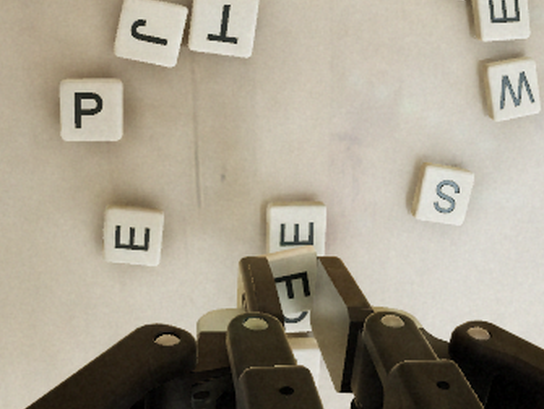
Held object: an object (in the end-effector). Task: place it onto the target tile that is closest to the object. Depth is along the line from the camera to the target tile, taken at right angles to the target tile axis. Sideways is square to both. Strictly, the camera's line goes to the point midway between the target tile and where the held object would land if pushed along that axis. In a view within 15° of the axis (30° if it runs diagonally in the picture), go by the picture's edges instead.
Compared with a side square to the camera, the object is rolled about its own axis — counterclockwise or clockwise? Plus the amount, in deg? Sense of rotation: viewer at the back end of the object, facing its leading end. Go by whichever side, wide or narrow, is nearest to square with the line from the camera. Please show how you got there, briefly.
Across its leading end, its midline runs from [252, 286] to [318, 272]
Square to the camera, that would run from [253, 289] to [317, 270]
So it's rolled about 6° clockwise
Final answer: clockwise, 6 degrees
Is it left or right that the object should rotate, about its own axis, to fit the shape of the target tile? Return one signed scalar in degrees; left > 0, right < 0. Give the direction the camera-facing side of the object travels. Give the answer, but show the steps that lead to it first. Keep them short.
Across its leading end, its midline runs from [252, 286] to [318, 272]
Matched to the target tile, that would run from [251, 280] to [318, 278]
So it's rolled about 11° left
Final answer: -11
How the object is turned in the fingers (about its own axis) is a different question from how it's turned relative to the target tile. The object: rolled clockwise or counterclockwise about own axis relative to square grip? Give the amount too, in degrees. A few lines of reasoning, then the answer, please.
Across its leading end, its midline runs from [252, 286] to [318, 272]
Square in the fingers, that would run from [251, 279] to [318, 279]
So it's rolled about 14° counterclockwise
Final answer: counterclockwise, 14 degrees
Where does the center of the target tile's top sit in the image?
[297, 233]
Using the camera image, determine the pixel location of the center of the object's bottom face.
[285, 279]
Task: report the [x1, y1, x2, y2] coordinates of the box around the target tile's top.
[267, 204, 327, 261]
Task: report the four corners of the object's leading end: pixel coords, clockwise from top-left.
[246, 257], [313, 243], [322, 300], [258, 314]
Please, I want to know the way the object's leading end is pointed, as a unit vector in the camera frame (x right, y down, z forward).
[0.03, -0.51, 0.86]
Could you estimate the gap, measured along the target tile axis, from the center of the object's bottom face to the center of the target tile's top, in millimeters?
29.3 mm
